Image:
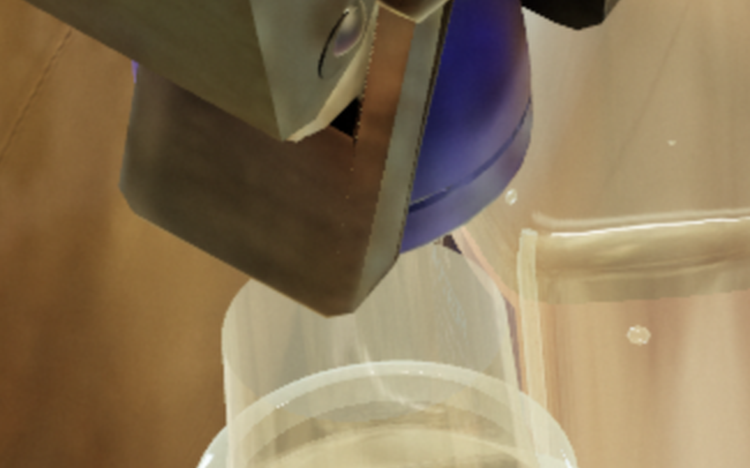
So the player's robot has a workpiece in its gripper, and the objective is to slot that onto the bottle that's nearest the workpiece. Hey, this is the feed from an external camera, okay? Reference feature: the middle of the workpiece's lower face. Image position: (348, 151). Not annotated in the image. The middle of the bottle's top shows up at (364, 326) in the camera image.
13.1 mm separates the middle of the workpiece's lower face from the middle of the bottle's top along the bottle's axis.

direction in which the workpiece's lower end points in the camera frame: [0.11, 0.76, 0.64]
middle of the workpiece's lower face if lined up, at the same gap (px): (350, 201)
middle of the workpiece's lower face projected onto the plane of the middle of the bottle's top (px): (362, 275)

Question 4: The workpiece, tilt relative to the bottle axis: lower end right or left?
right

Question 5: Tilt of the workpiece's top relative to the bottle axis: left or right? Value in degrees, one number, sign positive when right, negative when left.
-3

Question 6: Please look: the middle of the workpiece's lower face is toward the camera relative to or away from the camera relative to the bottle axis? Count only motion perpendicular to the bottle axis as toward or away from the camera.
away

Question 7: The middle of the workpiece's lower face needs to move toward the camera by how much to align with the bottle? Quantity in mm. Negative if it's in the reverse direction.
+6.2

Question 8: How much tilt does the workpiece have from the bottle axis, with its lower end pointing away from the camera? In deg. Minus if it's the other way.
-1

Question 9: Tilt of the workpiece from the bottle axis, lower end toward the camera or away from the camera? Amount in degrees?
toward, 1 deg
